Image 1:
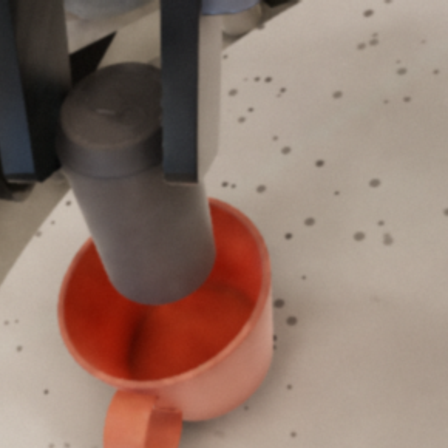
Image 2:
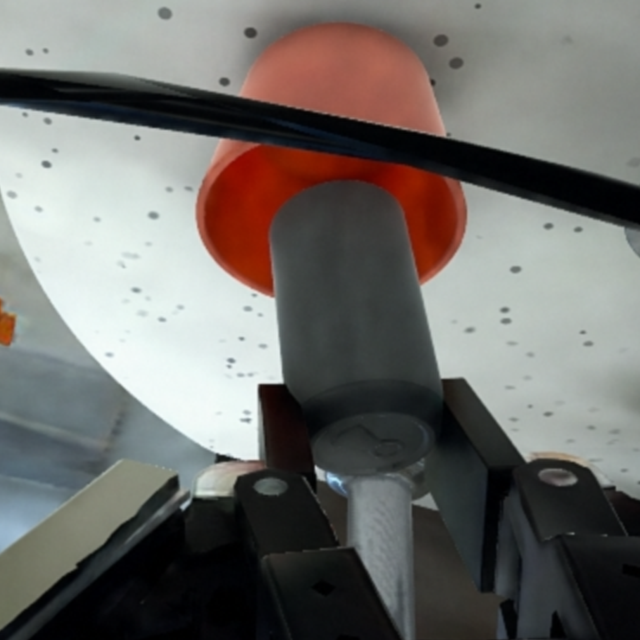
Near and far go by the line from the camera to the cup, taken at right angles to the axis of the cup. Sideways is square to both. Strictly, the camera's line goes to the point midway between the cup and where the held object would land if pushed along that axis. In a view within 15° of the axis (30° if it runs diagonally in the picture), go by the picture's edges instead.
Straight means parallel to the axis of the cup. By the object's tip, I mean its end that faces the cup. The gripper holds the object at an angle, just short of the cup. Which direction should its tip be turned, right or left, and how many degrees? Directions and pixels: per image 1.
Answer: Right, 8 degrees

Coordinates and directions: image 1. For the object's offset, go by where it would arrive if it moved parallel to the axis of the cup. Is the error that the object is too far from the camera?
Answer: Yes

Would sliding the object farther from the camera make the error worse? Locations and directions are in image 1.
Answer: Yes

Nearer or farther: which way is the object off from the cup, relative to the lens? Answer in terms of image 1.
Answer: Farther

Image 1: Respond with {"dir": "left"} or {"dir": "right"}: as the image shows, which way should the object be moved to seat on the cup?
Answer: {"dir": "left"}

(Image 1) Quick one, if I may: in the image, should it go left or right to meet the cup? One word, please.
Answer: left

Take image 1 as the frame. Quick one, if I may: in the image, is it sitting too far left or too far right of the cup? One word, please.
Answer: right

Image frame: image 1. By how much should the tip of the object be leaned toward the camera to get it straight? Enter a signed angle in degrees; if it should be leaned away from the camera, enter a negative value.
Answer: 4°
